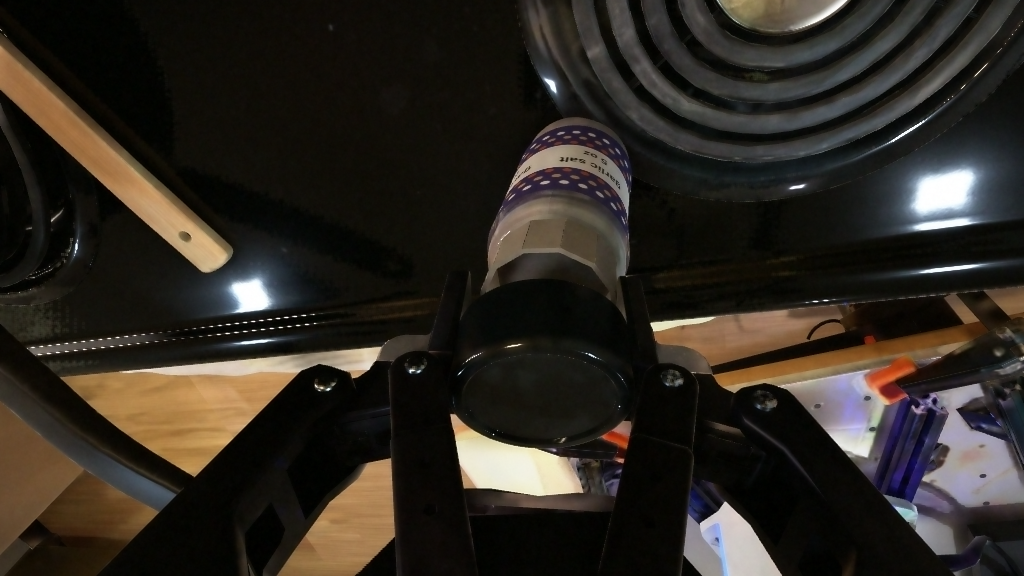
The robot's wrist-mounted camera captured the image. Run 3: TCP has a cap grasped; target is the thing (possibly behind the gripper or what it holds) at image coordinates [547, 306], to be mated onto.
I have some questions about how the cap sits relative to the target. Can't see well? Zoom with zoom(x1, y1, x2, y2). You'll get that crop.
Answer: zoom(440, 230, 710, 500)
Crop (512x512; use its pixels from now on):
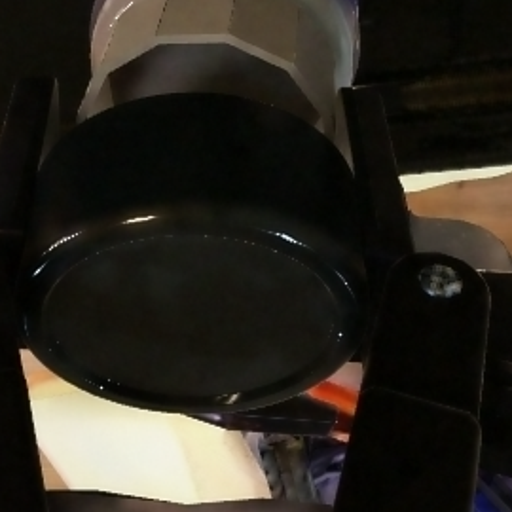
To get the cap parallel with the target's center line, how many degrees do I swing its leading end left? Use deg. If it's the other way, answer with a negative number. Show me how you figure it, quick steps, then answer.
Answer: Leading end at [196, 202]
20 mm back along its center line: [192, 322]
If it were straight, that would be at [176, 302]
The difference has a component of 19.6 px right
At about 7.98 px/mm, that's 19.6 / 7.98 = 2.5 mm
Its tail end leans asin(2.5 / 20) = 7° that way, so its leading end points left
Answer: -7
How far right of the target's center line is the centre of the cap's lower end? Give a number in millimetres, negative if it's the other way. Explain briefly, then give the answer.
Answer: Leading end at [196, 202], target at [203, 145]
Gap along the axis ≈ 12.8 mm
Pushed straight on, it lands at [207, 148]
Its miss has a component of 4.4 px right
Scale that way ≈ 6.69 px/mm
Offset = 4.4 / 6.69 = 0.7 mm
Answer: 0.7
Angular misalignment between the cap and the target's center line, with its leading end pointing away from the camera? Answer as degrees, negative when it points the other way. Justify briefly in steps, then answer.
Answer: If it were straight, the cap would be seen about 40° from end-on
It's seen about 49° from end-on
Its tail end leans 49 - 40 = 9° away from the camera, so its leading end points towards the camera
Answer: -9
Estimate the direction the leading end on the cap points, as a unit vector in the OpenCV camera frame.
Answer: [0.07, -0.70, 0.71]
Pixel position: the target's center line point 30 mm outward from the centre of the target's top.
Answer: [174, 283]
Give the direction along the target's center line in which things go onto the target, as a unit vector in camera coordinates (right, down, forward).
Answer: [0.17, -0.56, 0.81]
